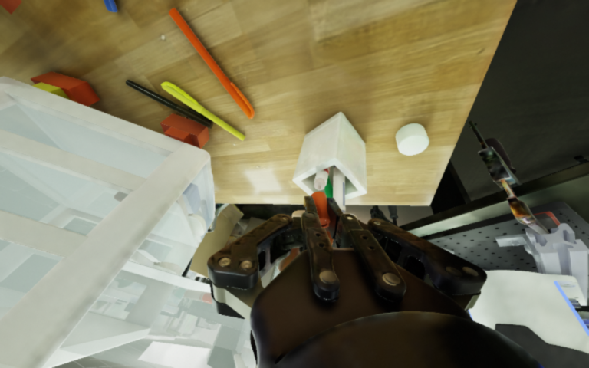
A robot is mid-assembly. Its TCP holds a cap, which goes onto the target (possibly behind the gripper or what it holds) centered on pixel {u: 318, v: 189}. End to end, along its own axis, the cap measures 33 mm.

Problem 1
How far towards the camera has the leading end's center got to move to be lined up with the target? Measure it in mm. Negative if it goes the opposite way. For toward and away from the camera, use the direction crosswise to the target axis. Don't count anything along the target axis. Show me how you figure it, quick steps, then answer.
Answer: Leading end at (318, 197), target at (318, 189)
Gap along the axis ≈ 16.8 mm
Pushed straight on, it lands at (320, 184)
Its miss has a component of 5.5 px towards the camera
Scale that way ≈ 0.59 px/mm
Offset = 5.5 / 0.59 = 9.3 mm
Answer: -9.3
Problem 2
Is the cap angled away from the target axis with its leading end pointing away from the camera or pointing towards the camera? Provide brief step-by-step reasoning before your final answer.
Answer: Leading end at (318, 197)
30 mm back along its center line: (322, 220)
If it were straight, that would be at (313, 224)
The difference has a component of 3.6 px towards the camera
At about 0.55 px/mm, that's 3.6 / 0.55 = 6.5 mm
Its back end leans asin(6.5 / 30) = 13° that way, so its leading end points away from the camera
Answer: away
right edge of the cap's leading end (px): (326, 197)
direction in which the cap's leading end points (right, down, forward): [-0.01, -0.61, 0.79]
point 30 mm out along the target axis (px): (314, 213)
